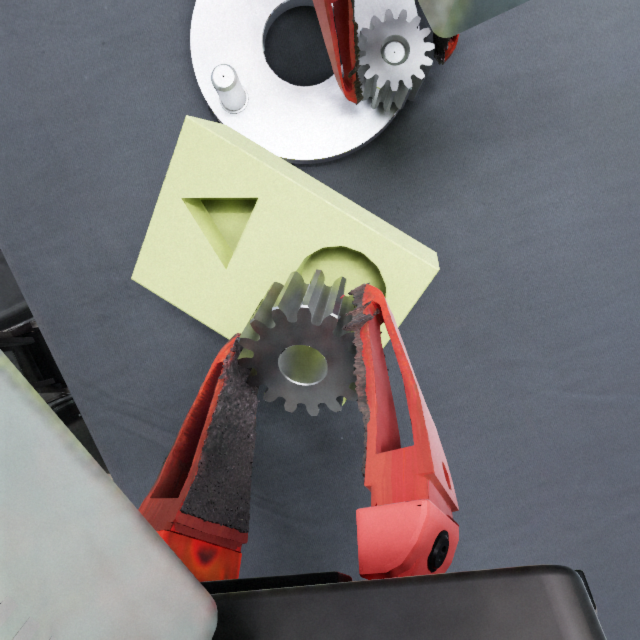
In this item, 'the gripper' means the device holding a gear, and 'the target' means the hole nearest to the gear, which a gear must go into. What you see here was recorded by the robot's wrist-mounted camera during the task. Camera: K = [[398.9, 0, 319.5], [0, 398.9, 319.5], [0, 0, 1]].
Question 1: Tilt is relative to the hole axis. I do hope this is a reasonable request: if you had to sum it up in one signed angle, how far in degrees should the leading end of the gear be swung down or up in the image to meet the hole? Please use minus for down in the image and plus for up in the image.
-11°
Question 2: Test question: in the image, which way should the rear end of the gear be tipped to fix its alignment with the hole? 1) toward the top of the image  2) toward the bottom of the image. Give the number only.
1
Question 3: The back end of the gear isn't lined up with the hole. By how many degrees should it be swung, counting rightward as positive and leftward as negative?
-4°
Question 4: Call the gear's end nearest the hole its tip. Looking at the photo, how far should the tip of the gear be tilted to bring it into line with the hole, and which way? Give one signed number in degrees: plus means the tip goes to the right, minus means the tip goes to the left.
4°
